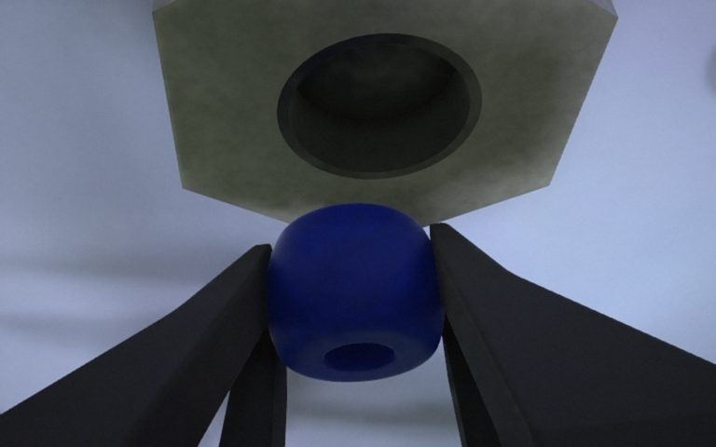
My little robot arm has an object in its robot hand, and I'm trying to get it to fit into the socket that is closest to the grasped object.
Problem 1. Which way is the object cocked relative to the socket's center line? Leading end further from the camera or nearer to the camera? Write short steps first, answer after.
Leading end at (350, 238)
20 mm back along its center line: (358, 350)
If it were straight, that would be at (358, 345)
The difference has a component of 5.2 px further from the camera
At about 3.06 px/mm, that's 5.2 / 3.06 = 1.7 mm
Its tail end leans asin(1.7 / 20) = 5° that way, so its leading end points nearer to the camera
Answer: Nearer
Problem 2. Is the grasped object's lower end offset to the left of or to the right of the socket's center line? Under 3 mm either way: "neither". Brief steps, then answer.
Leading end at (350, 238), socket at (379, 113)
Gap along the axis ≈ 15.7 mm
Pushed straight in, it lands at (345, 166)
Its miss has a component of 39.1 px to the left
Scale that way ≈ 5.83 px/mm
Offset = 39.1 / 5.83 = 6.7 mm
Answer: Left
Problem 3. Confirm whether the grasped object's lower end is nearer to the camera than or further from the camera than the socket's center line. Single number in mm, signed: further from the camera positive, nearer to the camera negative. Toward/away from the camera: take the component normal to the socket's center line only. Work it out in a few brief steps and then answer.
Leading end at (350, 238), socket at (379, 113)
Gap along the axis ≈ 15.7 mm
Pushed straight in, it lands at (345, 166)
Its miss has a component of 49.0 px further from the camera
Scale that way ≈ 3.93 px/mm
Offset = 49.0 / 3.93 = 12.5 mm
Answer: 12.5
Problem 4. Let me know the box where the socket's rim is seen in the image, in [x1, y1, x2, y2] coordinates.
[288, 43, 470, 172]
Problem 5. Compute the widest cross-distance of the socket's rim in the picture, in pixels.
182
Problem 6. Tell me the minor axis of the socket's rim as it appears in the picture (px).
128
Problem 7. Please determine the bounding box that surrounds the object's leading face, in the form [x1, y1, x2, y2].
[276, 197, 424, 273]
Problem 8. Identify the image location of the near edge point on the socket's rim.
(375, 44)
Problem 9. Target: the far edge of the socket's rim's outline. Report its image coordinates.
(383, 172)
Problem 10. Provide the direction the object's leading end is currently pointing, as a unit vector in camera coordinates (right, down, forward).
[-0.07, -0.85, 0.52]
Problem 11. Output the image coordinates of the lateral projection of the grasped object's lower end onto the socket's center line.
(388, 187)
